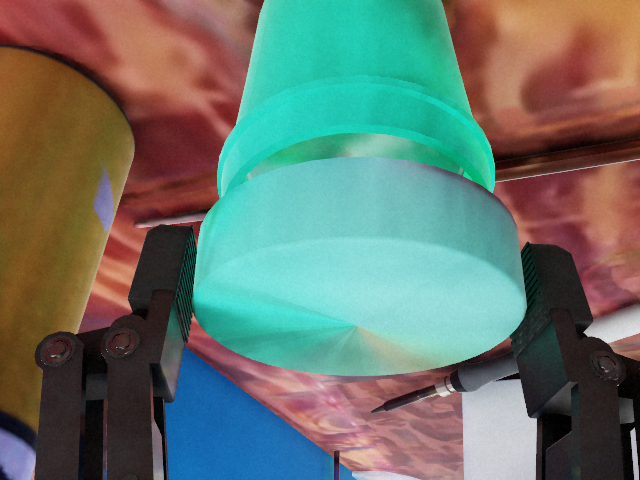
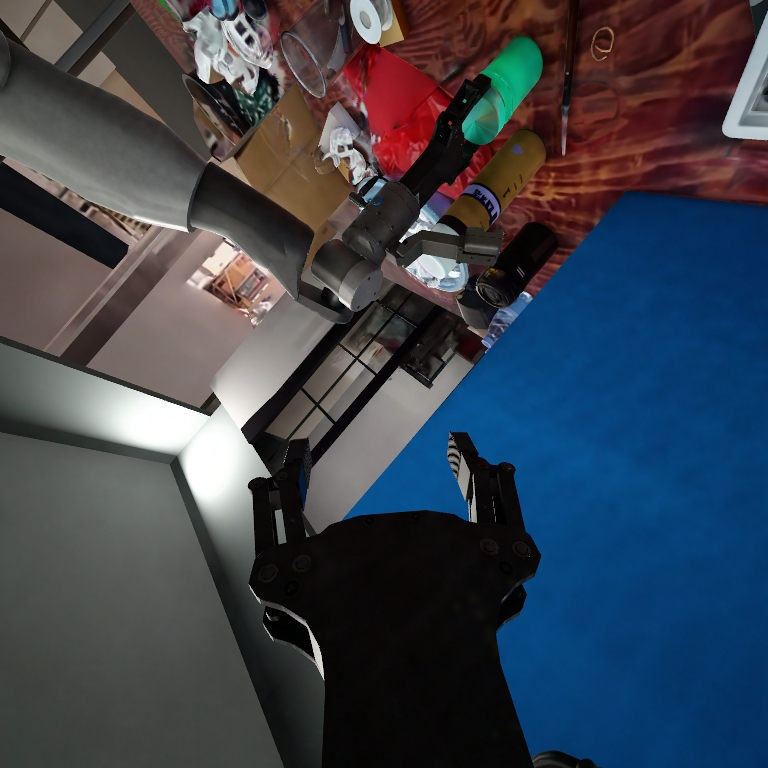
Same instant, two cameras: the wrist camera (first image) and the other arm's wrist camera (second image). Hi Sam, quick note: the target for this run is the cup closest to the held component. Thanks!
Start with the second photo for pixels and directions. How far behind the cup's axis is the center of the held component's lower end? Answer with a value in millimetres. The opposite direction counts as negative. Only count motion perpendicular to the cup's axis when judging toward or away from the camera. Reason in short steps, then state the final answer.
The second photo: leading end at [481, 111], cup at [486, 105]
The first photo: leading end at [355, 257], cup at [354, 226]
Let g be the gap along the axis, d the offset away from the second photo's camera, and s the offset to the right in the second photo
s ≈ -0.6 mm
In the second photo it looks 7.2 mm out along the axis: 0.77 g + 0.64 d = 7.2
In the first photo it looks 6.7 mm out along the axis: 0.78 g - 0.37 d + 0.5 s = 6.7
Solving: g = 9.1 mm, d = 0.3 mm
Final answer: +0.3
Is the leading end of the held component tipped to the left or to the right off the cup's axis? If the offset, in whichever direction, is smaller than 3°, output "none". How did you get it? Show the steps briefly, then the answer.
Leading end at [481, 111]
10 mm back along its center line: [477, 117]
If it were straight, that would be at [476, 117]
The difference has a component of 0.7 px to the right
At about 0.86 px/mm, that's 0.7 / 0.86 = 0.8 mm
Its back end leans asin(0.8 / 10) = 5° that way, so its leading end points to the left
Final answer: Left
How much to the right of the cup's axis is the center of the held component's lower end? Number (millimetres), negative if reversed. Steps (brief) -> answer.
Leading end at [481, 111], cup at [486, 105]
Gap along the axis ≈ 9.1 mm
Pushed straight on, it lands at [486, 105]
Its miss has a component of 0.5 px to the left
Scale that way ≈ 0.86 px/mm
Offset = 0.5 / 0.86 = 0.6 mm
Final answer: -0.6
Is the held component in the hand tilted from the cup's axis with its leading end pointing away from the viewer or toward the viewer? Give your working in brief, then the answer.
If it were straight, the held component would be seen about 51° from end-on
It's seen about 48° from end-on
Its back end leans 51 - 48 = 3° toward the viewer, so its leading end points away from the viewer
Final answer: Away
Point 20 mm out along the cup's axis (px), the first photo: [356, 303]
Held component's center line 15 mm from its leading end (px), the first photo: [356, 323]
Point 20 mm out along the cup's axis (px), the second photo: [476, 117]
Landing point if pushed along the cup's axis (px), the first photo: [355, 224]
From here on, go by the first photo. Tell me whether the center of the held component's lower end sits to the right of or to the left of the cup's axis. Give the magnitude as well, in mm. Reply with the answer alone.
Right, 0.1 mm
